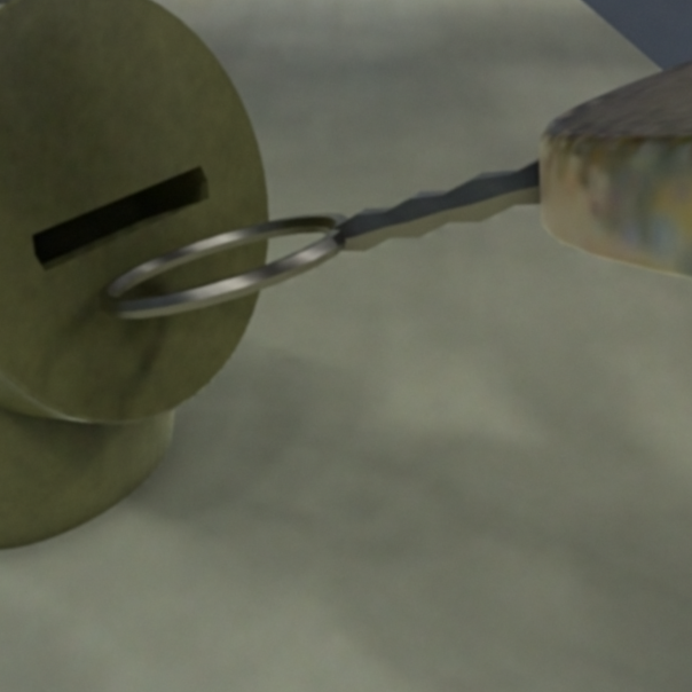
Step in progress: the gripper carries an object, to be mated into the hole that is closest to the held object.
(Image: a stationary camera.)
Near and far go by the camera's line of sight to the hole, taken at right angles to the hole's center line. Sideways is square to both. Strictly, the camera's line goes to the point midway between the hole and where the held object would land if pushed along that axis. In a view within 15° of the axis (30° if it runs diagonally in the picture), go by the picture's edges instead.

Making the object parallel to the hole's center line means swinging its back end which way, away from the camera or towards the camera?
Away
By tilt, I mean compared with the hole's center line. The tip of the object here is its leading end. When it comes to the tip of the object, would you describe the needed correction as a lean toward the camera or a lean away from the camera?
Toward
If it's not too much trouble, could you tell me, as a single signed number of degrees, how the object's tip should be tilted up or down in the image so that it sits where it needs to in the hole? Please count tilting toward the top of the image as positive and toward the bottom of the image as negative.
-3.7°
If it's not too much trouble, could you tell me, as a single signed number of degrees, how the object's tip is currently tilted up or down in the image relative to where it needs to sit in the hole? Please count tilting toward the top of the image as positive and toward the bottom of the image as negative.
+3.7°
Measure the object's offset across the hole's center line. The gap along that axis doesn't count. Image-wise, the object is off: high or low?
Low
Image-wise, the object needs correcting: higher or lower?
Higher
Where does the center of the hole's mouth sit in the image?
[127, 215]
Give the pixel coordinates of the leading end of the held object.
[138, 271]
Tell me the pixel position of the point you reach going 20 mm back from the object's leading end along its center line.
[271, 258]
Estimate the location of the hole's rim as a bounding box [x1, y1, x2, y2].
[28, 164, 212, 273]
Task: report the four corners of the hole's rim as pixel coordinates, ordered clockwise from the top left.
[28, 236], [203, 164], [212, 197], [41, 273]
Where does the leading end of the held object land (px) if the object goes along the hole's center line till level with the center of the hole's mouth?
[130, 273]
